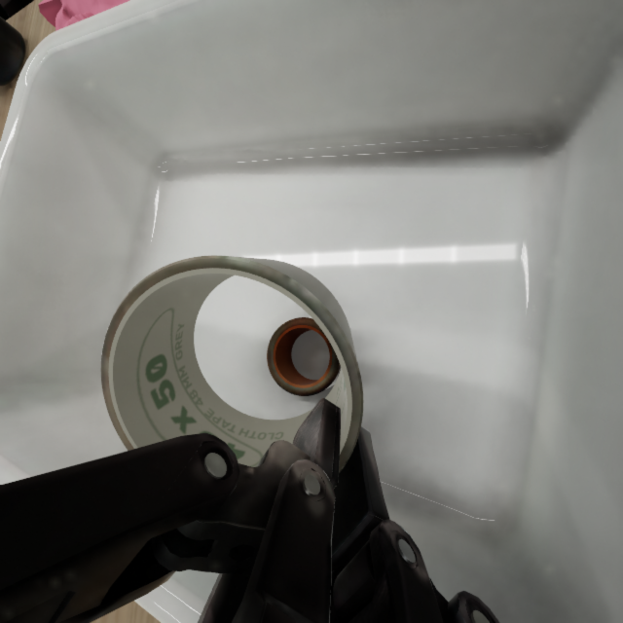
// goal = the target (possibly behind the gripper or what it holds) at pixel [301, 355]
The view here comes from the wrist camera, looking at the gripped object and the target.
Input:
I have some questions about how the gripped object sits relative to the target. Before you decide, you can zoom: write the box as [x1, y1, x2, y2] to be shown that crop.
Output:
[130, 230, 390, 490]
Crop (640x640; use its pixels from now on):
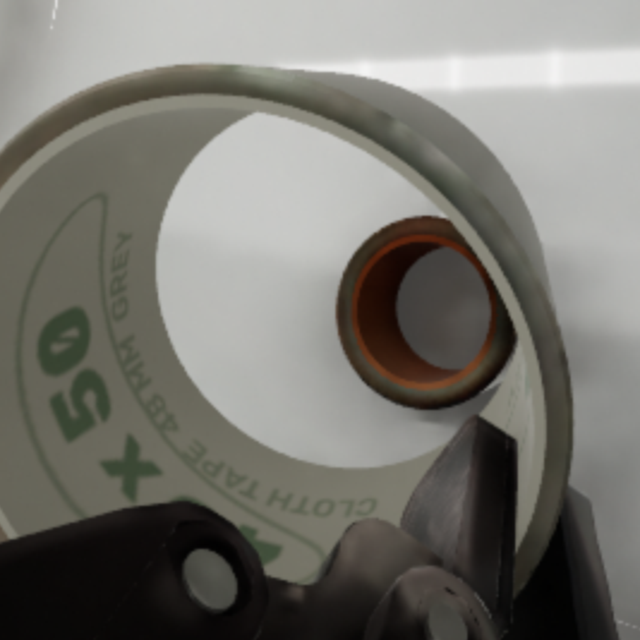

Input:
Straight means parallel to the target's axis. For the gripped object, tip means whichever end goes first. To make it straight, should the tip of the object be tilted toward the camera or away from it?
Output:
The tip should be tilted 13.0° toward the camera.

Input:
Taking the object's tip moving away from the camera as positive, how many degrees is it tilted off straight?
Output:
13.0°

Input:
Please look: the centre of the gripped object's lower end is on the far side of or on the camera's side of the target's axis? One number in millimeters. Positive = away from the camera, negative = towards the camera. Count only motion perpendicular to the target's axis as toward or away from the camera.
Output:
5.7

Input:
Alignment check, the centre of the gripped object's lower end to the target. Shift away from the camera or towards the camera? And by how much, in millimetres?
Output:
5.7 mm towards

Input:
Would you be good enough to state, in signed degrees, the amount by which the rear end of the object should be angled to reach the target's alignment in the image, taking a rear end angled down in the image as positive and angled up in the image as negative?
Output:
-18.8°

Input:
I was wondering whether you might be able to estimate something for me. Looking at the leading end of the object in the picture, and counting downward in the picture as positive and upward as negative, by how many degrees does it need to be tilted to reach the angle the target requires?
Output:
+18.8°

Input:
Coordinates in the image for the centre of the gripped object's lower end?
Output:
(335, 293)

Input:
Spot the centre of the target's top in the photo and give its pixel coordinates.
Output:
(421, 310)

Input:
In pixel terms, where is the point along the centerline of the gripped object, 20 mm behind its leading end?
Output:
(303, 331)

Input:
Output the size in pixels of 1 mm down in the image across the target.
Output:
4.1

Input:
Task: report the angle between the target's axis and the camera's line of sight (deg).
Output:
22.2

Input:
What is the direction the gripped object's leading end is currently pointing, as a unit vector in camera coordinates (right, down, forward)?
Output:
[0.09, -0.18, 0.98]

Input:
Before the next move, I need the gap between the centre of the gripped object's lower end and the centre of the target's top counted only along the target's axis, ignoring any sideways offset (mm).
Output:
31.5

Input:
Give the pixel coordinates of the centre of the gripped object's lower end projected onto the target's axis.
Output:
(361, 316)

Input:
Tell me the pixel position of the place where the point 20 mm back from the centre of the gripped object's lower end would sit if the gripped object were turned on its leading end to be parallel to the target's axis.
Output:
(276, 295)

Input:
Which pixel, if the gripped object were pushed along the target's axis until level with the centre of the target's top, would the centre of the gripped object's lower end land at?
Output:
(399, 291)
